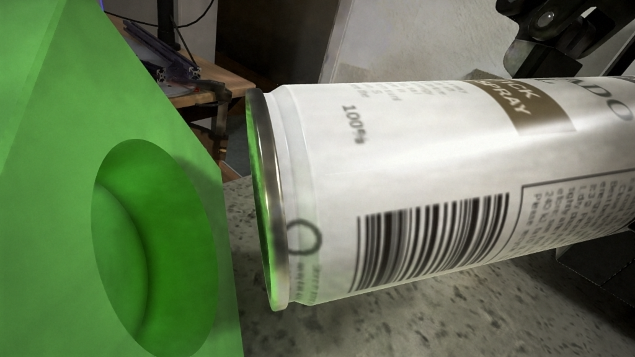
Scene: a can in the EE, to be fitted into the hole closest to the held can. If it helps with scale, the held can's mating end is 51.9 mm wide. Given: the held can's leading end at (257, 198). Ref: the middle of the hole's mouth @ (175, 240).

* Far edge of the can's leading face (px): (254, 199)
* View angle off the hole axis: 65 deg
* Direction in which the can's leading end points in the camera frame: [-0.96, 0.11, -0.26]
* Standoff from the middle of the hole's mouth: 23 mm
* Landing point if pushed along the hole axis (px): (161, 227)
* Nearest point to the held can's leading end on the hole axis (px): (264, 213)
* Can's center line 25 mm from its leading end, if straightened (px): (354, 169)

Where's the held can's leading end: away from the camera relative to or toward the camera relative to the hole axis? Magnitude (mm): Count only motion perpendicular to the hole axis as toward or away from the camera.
Toward, 5 mm

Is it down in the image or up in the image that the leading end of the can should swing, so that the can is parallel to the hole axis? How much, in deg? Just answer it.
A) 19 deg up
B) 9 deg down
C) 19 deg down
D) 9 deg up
B

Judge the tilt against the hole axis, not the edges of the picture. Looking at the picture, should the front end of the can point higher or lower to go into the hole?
lower

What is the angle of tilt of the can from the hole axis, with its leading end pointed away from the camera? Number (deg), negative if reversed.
-12

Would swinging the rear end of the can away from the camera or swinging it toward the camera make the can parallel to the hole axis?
Toward
